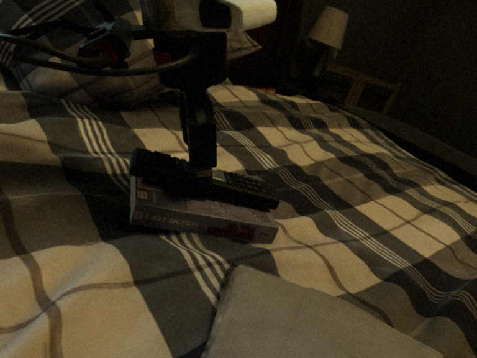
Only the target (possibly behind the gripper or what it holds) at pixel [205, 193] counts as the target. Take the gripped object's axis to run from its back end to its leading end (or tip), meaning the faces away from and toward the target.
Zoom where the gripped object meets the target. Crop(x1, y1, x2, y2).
crop(50, 98, 310, 358)
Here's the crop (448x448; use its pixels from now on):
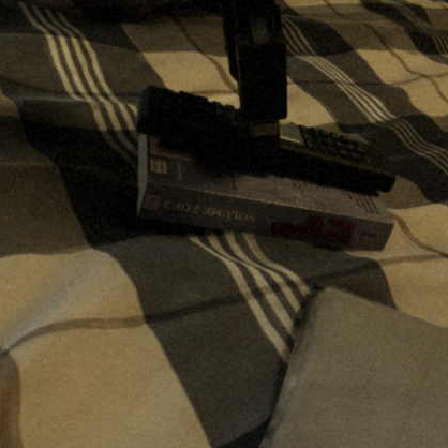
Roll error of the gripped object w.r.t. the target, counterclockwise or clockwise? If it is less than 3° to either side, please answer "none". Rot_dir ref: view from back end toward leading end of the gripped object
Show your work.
Across its leading end, its midline runs from [138, 121] to [378, 180]
Matched to the target, that would run from [138, 123] to [377, 178]
So it's rolled about 2° clockwise
=> none
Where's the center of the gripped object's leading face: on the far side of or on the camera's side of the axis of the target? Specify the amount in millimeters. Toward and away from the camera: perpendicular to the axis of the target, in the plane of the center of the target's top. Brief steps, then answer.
Leading end at [266, 152], target at [267, 163]
Gap along the axis ≈ 4.8 mm
Pushed straight on, it lands at [264, 158]
Its miss has a component of 4.0 px away from the camera
Scale that way ≈ 0.61 px/mm
Offset = 4.0 / 0.61 = 6.6 mm
=> far side, 6.6 mm
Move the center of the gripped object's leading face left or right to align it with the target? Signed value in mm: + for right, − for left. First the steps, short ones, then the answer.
Leading end at [266, 152], target at [267, 163]
Gap along the axis ≈ 4.8 mm
Pushed straight on, it lands at [264, 158]
Its miss has a component of 4.5 px left
Scale that way ≈ 1.39 px/mm
Offset = 4.5 / 1.39 = 3.2 mm
=> 3.2
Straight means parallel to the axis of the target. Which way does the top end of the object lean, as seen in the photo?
Right
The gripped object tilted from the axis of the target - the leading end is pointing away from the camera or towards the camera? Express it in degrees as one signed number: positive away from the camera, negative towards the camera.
0
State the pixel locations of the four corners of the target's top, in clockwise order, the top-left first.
[145, 107], [354, 150], [396, 224], [146, 181]
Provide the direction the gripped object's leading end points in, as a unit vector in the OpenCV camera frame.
[-0.36, 0.85, 0.37]
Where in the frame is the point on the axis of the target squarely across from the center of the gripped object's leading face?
[269, 158]
